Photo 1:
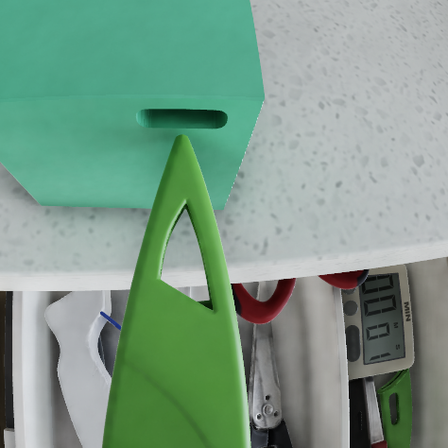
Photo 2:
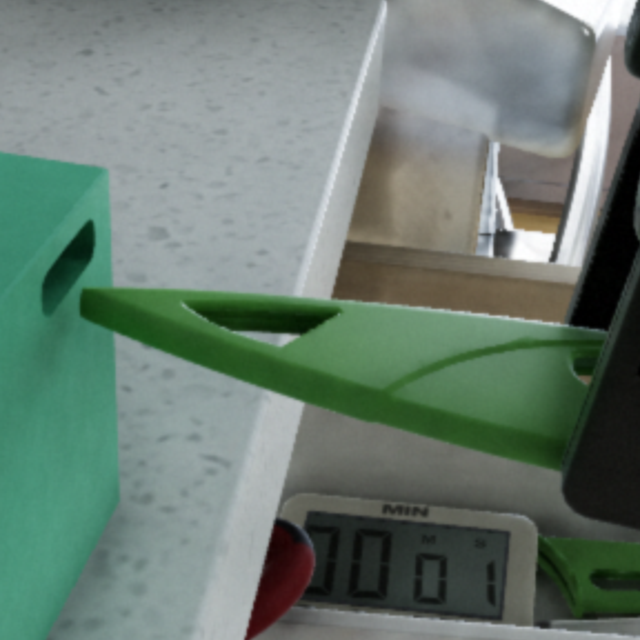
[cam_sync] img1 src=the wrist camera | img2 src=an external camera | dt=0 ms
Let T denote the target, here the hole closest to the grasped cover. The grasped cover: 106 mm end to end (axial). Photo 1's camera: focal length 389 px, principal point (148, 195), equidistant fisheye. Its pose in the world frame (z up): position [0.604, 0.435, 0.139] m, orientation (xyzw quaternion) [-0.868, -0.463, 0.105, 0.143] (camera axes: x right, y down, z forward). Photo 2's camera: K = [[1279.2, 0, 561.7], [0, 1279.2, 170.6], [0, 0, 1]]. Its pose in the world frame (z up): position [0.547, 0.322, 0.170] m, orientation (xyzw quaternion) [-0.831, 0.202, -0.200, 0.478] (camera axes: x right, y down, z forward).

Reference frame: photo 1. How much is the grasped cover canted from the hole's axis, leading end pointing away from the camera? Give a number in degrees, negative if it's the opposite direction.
-3.2
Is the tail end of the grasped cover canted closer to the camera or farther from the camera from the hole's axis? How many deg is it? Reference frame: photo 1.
3.2° farther
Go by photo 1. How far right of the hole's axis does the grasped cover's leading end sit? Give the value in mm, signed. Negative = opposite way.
0.1
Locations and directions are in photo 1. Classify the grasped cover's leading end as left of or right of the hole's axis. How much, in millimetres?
0.1 mm right
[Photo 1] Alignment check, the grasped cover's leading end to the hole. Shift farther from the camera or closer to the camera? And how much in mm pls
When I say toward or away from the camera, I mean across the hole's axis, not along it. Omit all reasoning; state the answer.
5.0 mm closer
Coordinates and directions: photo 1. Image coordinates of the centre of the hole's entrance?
(181, 119)
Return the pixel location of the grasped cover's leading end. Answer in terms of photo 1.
(182, 139)
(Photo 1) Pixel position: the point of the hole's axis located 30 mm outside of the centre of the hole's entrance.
(178, 299)
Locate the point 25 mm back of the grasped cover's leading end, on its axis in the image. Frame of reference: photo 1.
(178, 279)
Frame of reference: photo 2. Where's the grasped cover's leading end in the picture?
(81, 302)
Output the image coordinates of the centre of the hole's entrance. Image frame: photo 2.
(69, 266)
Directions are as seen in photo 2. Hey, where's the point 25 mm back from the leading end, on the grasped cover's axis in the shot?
(285, 343)
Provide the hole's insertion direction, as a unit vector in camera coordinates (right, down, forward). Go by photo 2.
[-0.99, -0.15, -0.01]
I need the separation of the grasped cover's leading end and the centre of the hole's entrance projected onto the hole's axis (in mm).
1.3
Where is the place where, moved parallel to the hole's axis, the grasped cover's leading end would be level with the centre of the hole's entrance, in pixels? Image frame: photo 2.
(71, 300)
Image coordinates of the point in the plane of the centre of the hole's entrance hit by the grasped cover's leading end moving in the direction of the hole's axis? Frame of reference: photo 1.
(182, 133)
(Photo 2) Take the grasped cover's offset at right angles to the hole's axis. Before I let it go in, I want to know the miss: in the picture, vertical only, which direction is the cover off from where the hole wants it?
Down
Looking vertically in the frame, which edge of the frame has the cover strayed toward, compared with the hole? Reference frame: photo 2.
The bottom edge
